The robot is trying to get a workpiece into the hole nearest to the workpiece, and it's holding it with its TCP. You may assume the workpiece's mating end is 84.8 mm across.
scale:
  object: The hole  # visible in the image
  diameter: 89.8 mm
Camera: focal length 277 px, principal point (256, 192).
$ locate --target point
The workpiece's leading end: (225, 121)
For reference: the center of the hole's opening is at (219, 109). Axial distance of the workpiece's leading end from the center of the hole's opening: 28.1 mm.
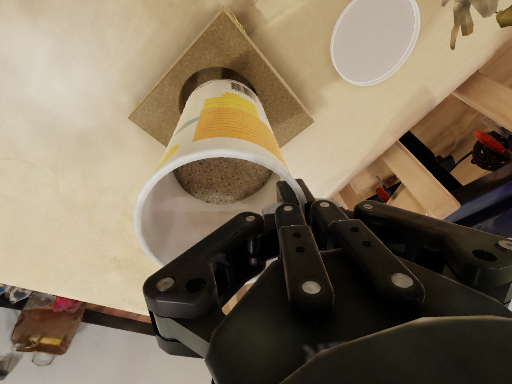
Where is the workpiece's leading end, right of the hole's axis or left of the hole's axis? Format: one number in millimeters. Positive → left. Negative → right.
-5.9
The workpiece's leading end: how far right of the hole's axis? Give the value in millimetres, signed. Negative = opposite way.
+5.9
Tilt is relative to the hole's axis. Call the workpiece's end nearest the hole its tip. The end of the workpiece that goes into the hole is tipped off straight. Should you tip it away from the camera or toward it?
toward
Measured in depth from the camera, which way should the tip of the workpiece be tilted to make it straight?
Toward the camera
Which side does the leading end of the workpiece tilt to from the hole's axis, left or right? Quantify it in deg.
0 degrees
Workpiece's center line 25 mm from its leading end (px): (225, 130)
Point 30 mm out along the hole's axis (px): (219, 121)
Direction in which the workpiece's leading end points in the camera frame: [-0.09, -0.53, 0.84]
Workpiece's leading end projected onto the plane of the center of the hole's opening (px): (225, 110)
